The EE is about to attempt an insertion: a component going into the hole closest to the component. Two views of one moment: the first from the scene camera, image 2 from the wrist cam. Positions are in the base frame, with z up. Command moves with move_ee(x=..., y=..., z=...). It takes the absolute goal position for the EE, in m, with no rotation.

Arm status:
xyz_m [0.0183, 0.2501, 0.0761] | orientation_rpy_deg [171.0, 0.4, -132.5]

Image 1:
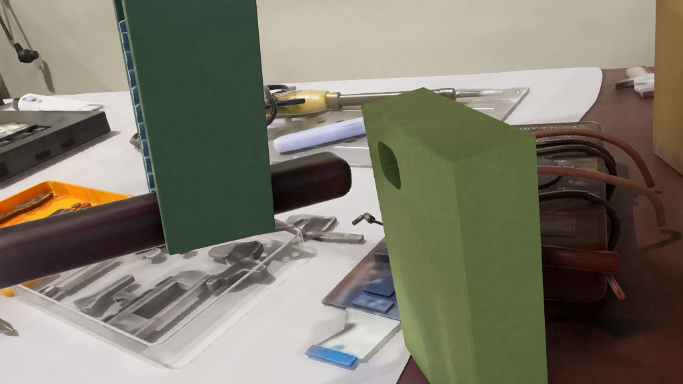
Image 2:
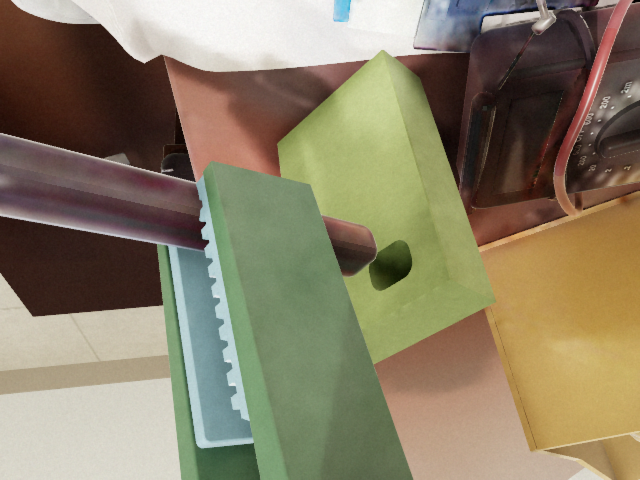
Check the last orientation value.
[171.0, 0.4, -132.5]
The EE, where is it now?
[0.0183, 0.2501, 0.0761]
